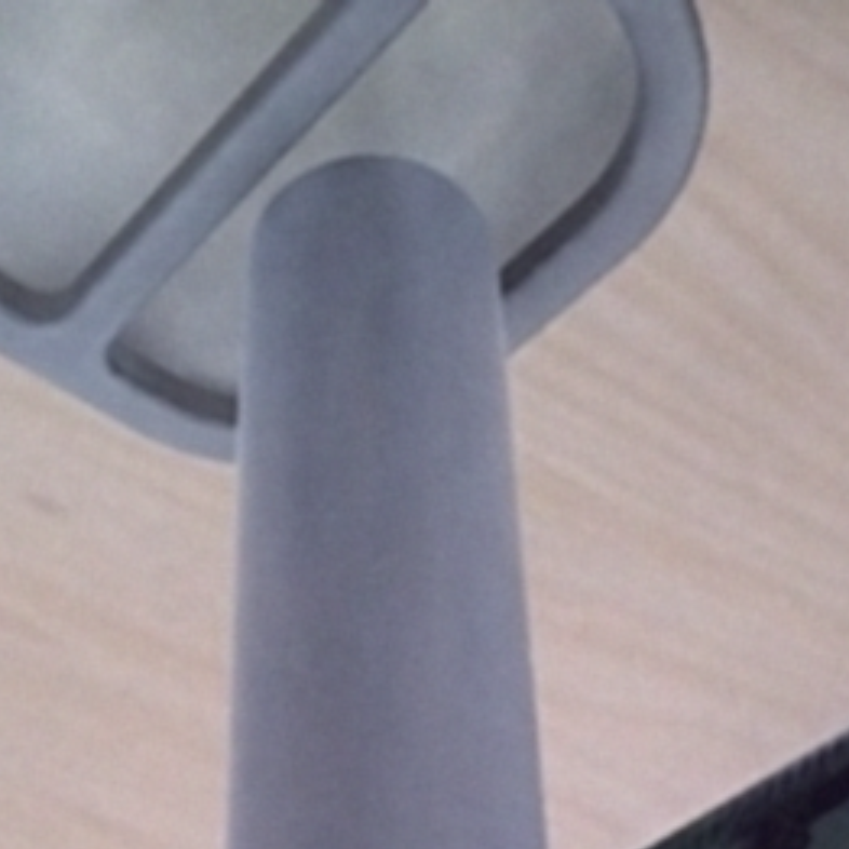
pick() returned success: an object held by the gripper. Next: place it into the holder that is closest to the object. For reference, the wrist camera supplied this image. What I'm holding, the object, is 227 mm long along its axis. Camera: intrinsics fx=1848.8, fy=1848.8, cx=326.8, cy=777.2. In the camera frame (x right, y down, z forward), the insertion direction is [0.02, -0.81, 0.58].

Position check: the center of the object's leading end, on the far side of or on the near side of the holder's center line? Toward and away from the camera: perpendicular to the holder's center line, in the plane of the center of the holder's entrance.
Near side

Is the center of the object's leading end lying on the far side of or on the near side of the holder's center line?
Near side

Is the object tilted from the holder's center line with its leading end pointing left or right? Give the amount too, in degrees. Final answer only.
Left, 1 degree

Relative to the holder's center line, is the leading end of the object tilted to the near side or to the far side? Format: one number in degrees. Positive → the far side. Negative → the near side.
1

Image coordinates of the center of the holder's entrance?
[387, 243]

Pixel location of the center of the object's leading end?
[370, 252]

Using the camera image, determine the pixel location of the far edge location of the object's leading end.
[370, 348]

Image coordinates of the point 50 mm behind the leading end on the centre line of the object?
[380, 635]

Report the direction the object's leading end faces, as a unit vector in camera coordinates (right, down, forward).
[0.00, -0.80, 0.59]

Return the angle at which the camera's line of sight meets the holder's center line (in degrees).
38 degrees

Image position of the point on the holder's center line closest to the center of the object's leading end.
[387, 268]

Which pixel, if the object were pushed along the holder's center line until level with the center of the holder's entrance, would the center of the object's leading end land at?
[370, 227]
